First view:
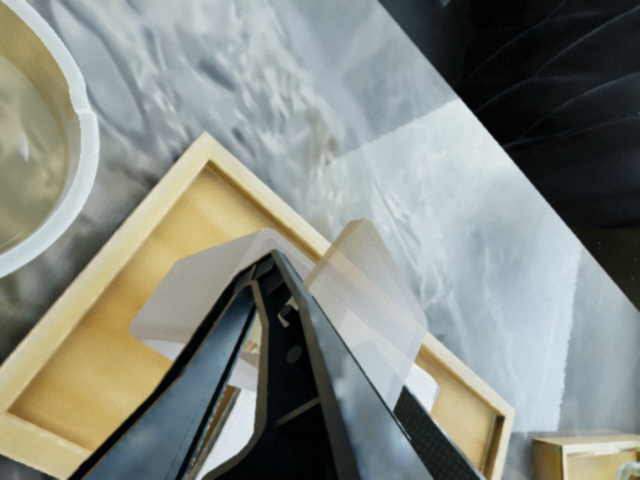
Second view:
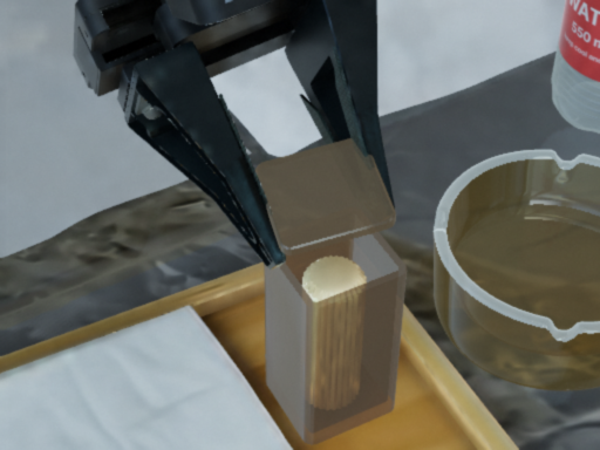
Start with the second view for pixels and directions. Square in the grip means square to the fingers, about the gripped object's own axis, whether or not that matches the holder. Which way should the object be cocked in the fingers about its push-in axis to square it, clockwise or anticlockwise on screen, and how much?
anticlockwise, 12°

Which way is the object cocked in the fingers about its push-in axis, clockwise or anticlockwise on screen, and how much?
clockwise, 12°

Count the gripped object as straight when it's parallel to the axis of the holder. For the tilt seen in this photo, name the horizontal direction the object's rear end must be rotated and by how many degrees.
Right, 5°

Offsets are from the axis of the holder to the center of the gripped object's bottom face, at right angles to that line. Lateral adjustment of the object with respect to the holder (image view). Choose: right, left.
Right

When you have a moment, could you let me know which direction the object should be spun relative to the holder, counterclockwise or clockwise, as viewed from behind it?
Counterclockwise

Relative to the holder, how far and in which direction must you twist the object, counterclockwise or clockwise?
Twist it 12° counterclockwise.

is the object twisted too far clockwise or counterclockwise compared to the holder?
clockwise

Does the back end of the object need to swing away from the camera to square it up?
Yes

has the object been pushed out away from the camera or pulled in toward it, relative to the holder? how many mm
pulled in toward the camera, 1.9 mm
